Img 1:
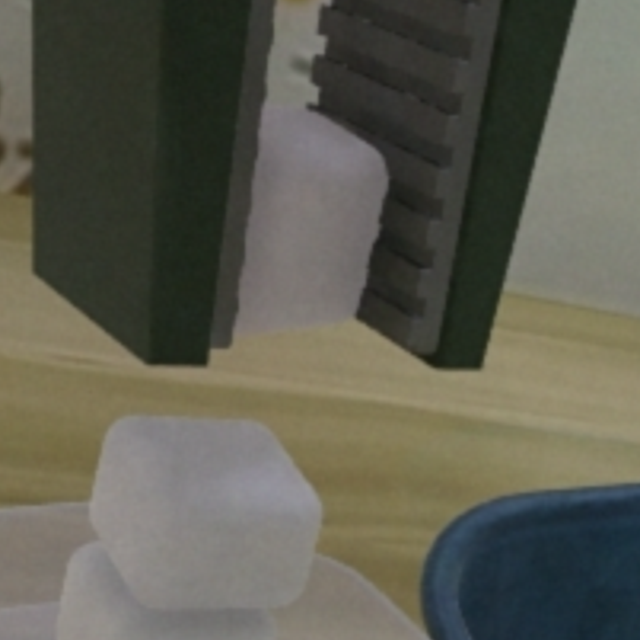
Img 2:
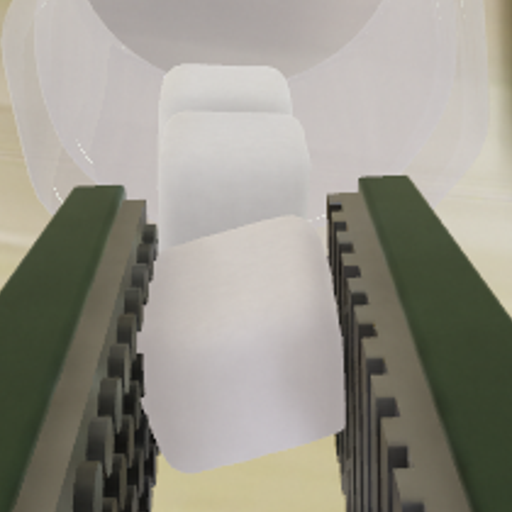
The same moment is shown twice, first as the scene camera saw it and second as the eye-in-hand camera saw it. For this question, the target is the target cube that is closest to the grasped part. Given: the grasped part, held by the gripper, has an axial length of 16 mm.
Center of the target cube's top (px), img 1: (220, 451)
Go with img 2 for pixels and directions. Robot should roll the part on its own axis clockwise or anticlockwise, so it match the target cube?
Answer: clockwise
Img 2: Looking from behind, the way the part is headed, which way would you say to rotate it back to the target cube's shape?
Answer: Clockwise.
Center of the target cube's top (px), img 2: (234, 224)
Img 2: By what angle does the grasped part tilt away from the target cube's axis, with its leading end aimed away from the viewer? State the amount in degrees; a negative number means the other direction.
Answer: 1
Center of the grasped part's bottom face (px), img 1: (250, 308)
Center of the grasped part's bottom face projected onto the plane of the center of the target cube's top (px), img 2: (240, 206)
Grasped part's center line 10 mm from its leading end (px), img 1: (272, 198)
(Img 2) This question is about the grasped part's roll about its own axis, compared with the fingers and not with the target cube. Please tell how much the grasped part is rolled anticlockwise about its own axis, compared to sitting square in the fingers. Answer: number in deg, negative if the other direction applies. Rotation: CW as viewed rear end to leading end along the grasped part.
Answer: 15
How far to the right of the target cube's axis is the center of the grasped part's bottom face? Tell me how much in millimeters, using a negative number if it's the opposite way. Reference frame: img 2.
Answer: 0.7
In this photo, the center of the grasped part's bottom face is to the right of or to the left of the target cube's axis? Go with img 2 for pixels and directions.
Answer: Right
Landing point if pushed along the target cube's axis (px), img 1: (218, 439)
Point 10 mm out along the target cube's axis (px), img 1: (245, 352)
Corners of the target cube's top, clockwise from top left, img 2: (165, 157), (309, 162), (298, 287), (160, 284)
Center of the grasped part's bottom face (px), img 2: (243, 280)
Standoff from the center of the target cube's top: 13.2 mm
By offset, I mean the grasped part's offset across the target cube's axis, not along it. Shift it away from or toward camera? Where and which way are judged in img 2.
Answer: Away
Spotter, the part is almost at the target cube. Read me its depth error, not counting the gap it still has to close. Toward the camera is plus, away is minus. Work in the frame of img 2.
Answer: +2.1 mm
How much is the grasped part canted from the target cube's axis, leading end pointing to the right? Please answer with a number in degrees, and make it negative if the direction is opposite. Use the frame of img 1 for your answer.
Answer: 2
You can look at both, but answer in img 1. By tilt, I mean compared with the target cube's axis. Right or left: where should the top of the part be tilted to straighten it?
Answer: right
